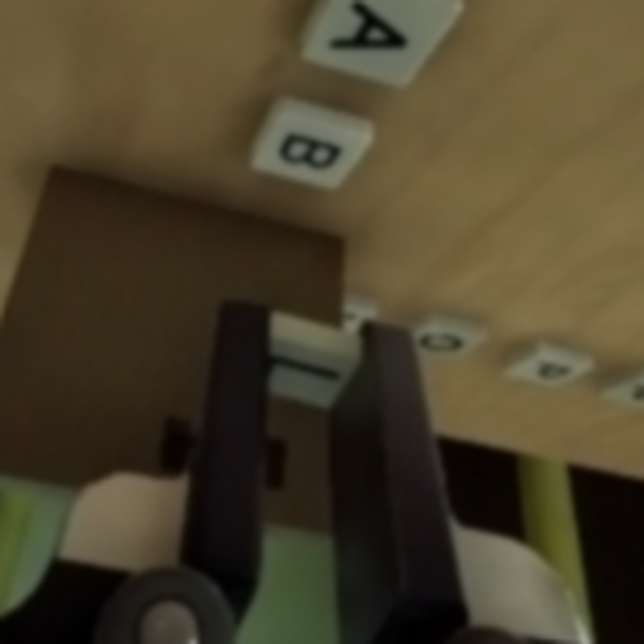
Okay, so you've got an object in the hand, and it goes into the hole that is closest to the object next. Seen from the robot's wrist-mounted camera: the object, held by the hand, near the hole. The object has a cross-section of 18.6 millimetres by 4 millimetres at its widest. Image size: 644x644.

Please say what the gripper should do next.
Tilt the object's rear end 7° to the right and 6° toward the bottom of the picture, pivoting on its leading end. Twist it 7° anticlockwise, as seen from its rear end. Shift the object 3.1 mm to the left and 5.6 mm toward the bottom of the picture. Then guide it straight in.
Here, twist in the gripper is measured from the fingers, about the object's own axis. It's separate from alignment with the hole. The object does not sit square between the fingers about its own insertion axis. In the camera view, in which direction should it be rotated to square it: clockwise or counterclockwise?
Counterclockwise
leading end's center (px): [286, 385]
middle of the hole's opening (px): [224, 453]
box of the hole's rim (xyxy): [157, 416, 286, 491]
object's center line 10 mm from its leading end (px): [300, 360]
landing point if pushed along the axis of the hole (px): [239, 423]
